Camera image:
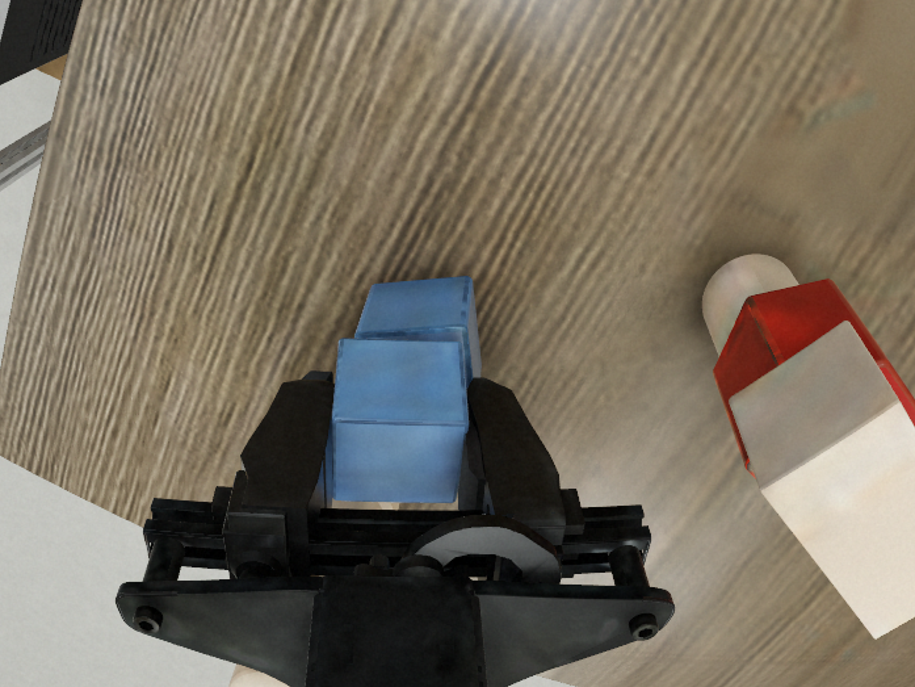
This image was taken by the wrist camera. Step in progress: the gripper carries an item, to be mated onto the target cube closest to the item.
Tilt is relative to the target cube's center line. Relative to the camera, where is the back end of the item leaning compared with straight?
Away from the camera

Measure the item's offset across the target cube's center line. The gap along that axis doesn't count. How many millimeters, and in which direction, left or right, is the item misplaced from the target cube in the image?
4.7 mm, left

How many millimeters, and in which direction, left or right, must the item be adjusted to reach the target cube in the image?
4.7 mm, right

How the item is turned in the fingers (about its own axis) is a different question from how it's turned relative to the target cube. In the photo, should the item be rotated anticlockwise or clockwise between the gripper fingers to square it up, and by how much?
It should be rotated 2° anticlockwise between the fingers.

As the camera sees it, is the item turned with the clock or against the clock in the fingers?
with

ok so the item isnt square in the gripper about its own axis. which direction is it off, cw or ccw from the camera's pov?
cw

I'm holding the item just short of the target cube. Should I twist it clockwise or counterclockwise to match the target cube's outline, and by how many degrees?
Counterclockwise, 12 degrees.

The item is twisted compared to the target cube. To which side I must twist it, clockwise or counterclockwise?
Counterclockwise

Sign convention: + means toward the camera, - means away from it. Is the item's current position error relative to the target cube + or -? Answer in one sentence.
The error is +.

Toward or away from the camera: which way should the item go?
Away from the camera

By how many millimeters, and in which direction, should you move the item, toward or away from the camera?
3.5 mm away from the camera

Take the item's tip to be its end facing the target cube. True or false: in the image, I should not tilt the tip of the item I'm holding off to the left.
True

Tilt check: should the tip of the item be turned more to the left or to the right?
right

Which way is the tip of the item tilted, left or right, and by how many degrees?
Left, 9 degrees
